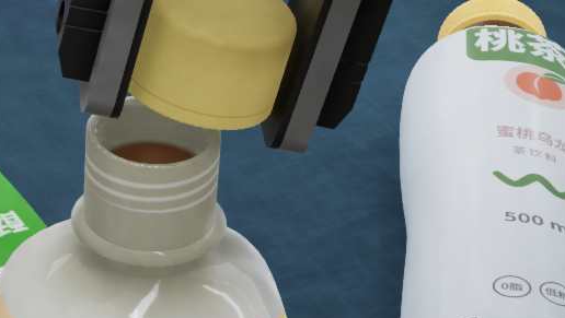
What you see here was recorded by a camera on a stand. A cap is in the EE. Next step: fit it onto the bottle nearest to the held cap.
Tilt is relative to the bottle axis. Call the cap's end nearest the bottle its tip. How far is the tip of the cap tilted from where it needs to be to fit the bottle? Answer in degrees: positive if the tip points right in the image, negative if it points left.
-12.4°

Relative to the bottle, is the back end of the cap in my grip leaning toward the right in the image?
Yes

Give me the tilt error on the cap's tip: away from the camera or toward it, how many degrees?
Toward the camera, 3.3°

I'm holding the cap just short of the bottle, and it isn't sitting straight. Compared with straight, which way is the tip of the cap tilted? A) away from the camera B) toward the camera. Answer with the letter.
B

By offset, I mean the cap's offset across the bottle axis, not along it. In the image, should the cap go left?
Yes

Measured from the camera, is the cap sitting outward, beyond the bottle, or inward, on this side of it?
Outward
